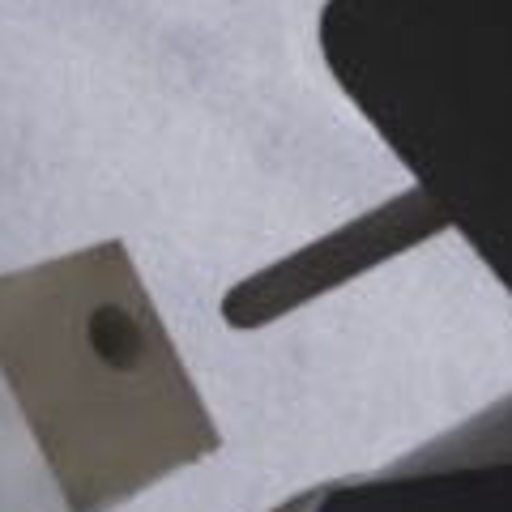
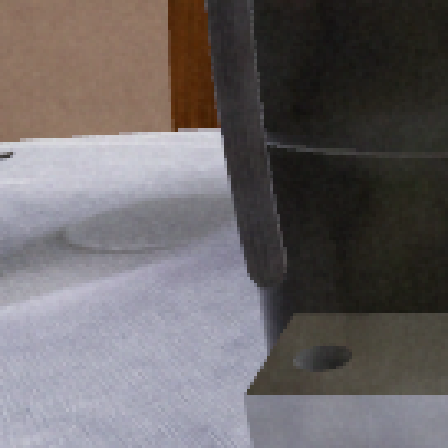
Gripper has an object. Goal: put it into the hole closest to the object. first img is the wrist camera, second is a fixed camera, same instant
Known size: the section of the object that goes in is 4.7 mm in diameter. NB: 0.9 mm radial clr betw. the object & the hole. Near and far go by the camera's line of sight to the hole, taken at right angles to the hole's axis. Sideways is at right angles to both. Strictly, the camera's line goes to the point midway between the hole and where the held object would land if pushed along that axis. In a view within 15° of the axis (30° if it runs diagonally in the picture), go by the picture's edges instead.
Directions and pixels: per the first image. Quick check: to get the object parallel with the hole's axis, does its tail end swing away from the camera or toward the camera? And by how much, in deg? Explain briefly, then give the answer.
If it were straight, the object would be seen about 54° from end-on
It's seen about 61° from end-on
Its tail end leans 61 - 54 = 7° away from the camera, so its leading end points toward the camera
So: toward, 7°
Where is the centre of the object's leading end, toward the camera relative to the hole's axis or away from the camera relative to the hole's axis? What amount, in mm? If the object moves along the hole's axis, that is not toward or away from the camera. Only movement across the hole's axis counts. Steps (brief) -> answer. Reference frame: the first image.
The first image: leading end at (231, 314), hole at (116, 337)
The second image: leading end at (270, 282), hole at (323, 357)
Let g be the gap along the axis, d the offset away from the first image's camera, and s the offset downward in the first image
s ≈ 3.3 mm
In the first image it looks 9.2 mm out along the axis: 0.79 g + 0.62 d - 0.01 s = 9.2
In the second image it looks -5.0 mm across the axis (right is positive): -0.99 d + 0.17 s = -5.0
Solving: g = 7.3 mm, d = 5.6 mm
So: away, 5.6 mm
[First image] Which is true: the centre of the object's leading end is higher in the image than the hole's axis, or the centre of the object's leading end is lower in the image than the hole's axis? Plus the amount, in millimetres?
lower, 3.3 mm
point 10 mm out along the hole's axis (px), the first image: (200, 288)
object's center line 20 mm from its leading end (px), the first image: (419, 213)
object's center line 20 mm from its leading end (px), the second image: (237, 92)
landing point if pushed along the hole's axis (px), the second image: (277, 346)
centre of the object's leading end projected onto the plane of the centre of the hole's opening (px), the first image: (172, 349)
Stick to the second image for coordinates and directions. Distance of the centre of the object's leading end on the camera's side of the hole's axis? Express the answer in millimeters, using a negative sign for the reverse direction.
-4.4
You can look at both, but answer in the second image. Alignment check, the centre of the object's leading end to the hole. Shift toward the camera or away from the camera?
toward
